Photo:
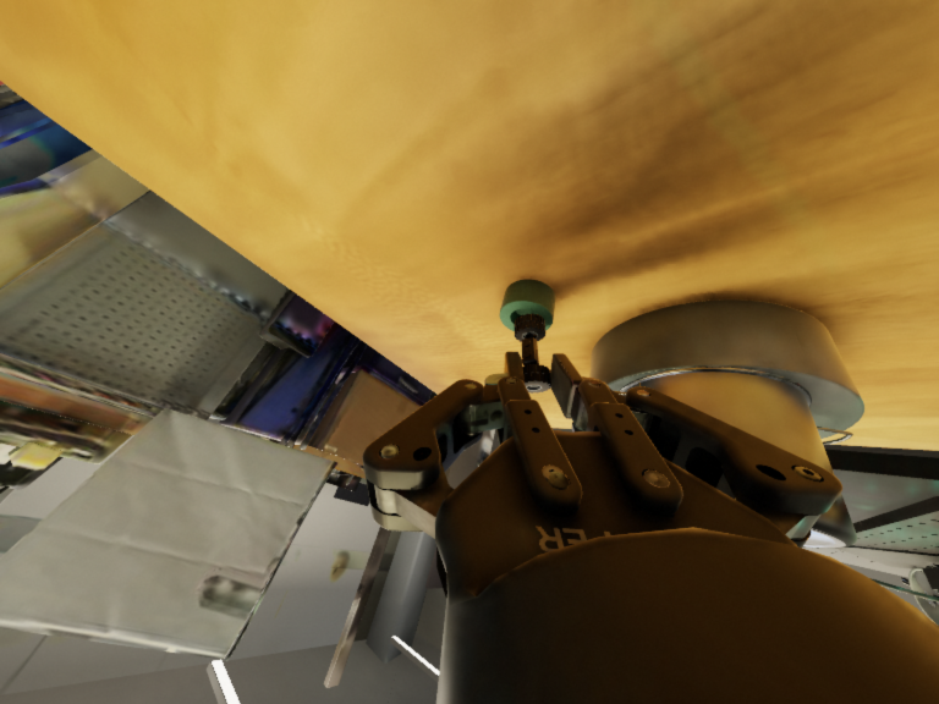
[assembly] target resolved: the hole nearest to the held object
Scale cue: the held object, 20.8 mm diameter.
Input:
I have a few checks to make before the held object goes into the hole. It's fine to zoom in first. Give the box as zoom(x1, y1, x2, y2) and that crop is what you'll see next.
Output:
zoom(440, 270, 590, 420)
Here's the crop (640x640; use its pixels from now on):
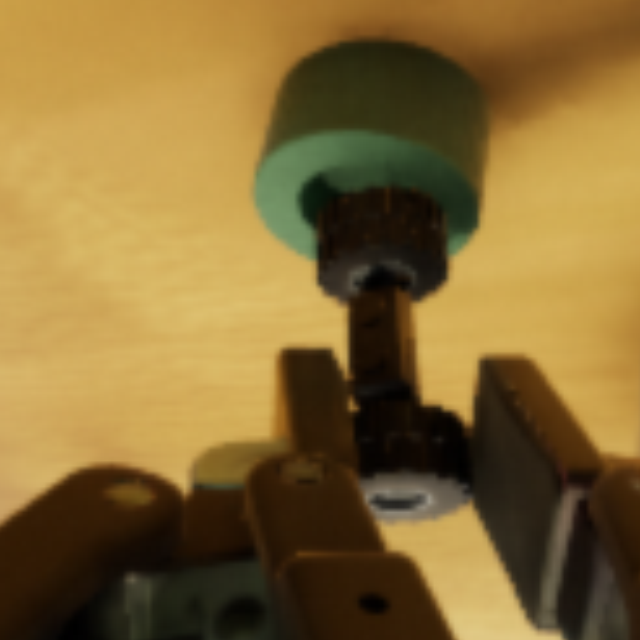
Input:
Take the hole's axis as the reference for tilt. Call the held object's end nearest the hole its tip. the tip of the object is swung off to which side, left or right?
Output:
left
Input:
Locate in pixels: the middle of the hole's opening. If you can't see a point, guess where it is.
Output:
[362, 208]
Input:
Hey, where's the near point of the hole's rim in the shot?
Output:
[370, 165]
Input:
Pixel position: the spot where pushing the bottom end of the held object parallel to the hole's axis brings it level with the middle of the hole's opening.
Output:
[381, 203]
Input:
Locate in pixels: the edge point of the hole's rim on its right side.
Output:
[429, 219]
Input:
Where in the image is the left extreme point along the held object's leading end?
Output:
[314, 220]
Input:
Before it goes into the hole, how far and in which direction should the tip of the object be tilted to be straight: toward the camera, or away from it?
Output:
2.7° away from the camera
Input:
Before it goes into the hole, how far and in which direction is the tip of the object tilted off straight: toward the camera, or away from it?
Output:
2.7° toward the camera
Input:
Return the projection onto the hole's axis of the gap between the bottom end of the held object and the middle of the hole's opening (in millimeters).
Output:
3.6 mm
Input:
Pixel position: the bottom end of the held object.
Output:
[378, 220]
